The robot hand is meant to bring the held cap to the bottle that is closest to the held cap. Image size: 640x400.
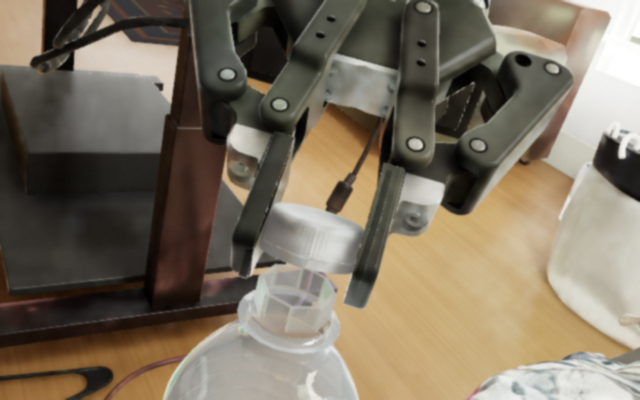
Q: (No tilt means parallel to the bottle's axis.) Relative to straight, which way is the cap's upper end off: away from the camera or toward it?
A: Its upper end is off away from the camera.
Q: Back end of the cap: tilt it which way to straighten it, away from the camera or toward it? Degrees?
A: Toward the camera, 17.6°
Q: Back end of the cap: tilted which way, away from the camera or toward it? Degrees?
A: Away from the camera, 17.6°
